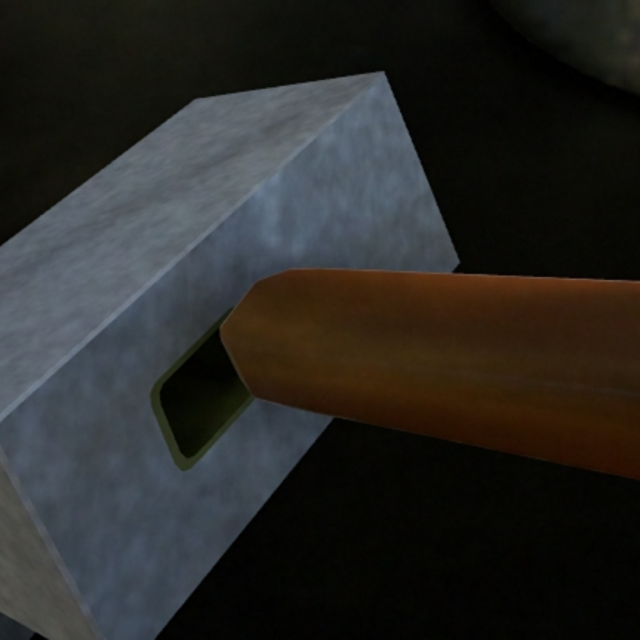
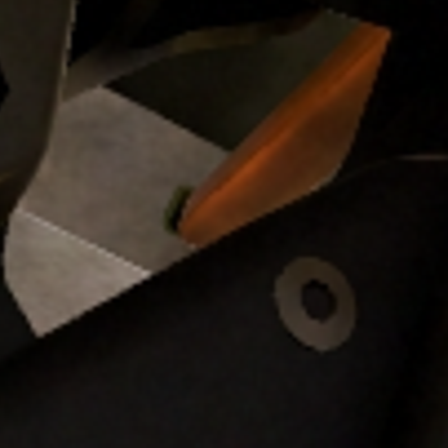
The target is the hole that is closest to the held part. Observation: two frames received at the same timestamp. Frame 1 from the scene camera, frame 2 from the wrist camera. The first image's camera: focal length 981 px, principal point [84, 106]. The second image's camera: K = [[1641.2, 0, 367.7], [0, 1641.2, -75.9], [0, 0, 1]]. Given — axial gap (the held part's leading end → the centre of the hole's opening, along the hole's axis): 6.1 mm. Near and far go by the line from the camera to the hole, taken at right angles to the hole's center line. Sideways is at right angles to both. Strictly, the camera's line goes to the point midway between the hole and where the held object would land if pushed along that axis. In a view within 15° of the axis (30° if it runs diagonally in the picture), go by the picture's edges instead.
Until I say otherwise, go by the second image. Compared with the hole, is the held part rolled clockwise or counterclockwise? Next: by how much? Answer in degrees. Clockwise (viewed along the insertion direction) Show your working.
Across its leading end, its midline runs from [178, 224] to [231, 245]
Matched to the hole, that would run from [179, 222] to [231, 248]
So it's rolled about 6° counterclockwise
Answer: 6 degrees counterclockwise
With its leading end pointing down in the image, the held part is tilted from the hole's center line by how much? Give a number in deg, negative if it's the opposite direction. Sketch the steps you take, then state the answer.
Leading end at [205, 235]
30 mm back along its center line: [294, 143]
If it were straight, that would be at [294, 147]
The difference has a component of 2.9 px up in the image
At about 7.24 px/mm, that's 2.9 / 7.24 = 0.4 mm
Its rear end leans asin(0.4 / 30) = 1° that way, so its leading end points down in the image
Answer: 1
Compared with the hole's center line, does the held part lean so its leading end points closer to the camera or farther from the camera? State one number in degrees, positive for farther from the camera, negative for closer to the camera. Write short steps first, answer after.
Leading end at [205, 235]
30 mm back along its center line: [294, 143]
If it were straight, that would be at [294, 147]
The difference has a component of 3.2 px farther from the camera
At about 5.68 px/mm, that's 3.2 / 5.68 = 0.6 mm
Its rear end leans asin(0.6 / 30) = 1° that way, so its leading end points closer to the camera
Answer: -1
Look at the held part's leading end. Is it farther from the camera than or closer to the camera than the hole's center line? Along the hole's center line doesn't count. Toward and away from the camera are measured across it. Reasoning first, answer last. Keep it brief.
The second image: leading end at [205, 235], hole at [210, 225]
The first image: leading end at [246, 328], hole at [211, 385]
Let g be the gap along the axis, d the offset away from the second image's camera, and s the offset downward in the second image
s ≈ 0.5 mm
In the second image it looks -1.6 mm out along the axis: 0.57 g + 0.82 d = -1.6
In the first image it looks -5.5 mm across the axis (down is positive): 0.93 d + 0.37 s = -5.5
Solving: g = 6.0 mm, d = -6.1 mm
Answer: Closer
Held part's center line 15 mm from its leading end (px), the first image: [389, 346]
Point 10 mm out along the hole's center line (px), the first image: [292, 400]
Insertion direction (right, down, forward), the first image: [-0.61, 0.10, 0.79]
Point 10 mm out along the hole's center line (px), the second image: [237, 198]
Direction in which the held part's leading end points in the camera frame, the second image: [-0.48, 0.55, 0.68]
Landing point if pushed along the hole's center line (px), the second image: [189, 251]
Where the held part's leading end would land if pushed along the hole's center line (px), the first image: [199, 323]
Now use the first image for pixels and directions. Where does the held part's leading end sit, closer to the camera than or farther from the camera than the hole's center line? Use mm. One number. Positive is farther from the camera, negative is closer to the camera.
-2.5
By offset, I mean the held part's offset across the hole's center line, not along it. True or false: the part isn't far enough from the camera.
True
